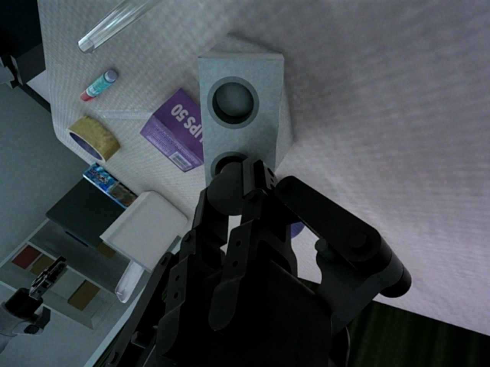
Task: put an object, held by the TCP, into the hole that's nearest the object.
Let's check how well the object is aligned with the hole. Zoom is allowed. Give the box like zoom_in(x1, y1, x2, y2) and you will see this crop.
zoom_in(190, 120, 290, 220)
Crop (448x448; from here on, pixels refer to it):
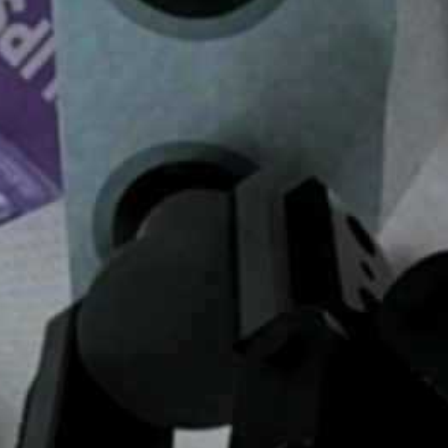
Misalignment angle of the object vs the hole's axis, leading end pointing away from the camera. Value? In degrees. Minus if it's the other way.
0.5
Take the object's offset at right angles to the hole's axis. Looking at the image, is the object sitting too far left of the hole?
No
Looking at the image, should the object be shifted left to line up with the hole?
Yes
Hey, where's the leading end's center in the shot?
(206, 247)
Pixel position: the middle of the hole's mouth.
(193, 234)
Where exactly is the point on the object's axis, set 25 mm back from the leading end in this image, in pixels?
(187, 334)
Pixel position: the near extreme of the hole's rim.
(207, 162)
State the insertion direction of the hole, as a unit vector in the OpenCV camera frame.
[0.07, -0.52, 0.85]
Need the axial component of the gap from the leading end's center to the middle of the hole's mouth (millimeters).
3.0 mm
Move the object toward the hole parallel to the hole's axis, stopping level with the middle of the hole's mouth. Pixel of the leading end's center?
(207, 238)
